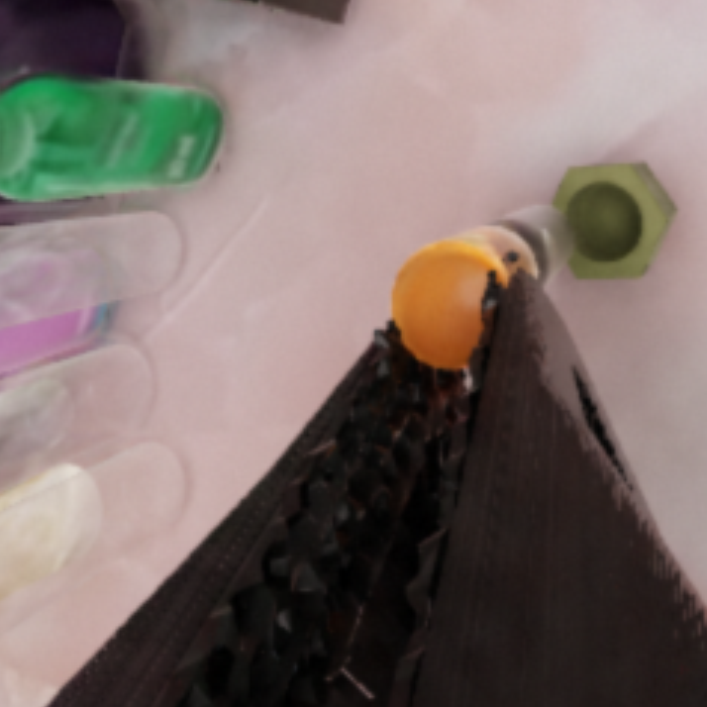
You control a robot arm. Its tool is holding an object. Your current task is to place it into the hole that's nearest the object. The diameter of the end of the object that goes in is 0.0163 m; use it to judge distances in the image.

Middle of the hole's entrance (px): (603, 221)
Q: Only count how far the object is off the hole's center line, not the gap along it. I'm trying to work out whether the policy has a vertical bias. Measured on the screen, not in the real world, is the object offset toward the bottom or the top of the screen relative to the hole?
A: Bottom
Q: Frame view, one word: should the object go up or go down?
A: up
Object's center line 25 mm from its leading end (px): (525, 250)
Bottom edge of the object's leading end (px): (542, 272)
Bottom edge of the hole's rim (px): (603, 262)
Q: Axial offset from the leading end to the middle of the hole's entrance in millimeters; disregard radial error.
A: Can't tell exactly when looking along the axis: about 0 to 21 mm. A look from the side would help.
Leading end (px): (542, 238)
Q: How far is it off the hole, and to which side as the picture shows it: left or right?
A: 12.7 mm to the left
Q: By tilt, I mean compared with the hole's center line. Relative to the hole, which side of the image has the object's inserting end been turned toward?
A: Left
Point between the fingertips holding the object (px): (479, 318)
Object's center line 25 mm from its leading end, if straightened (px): (512, 251)
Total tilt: 7°
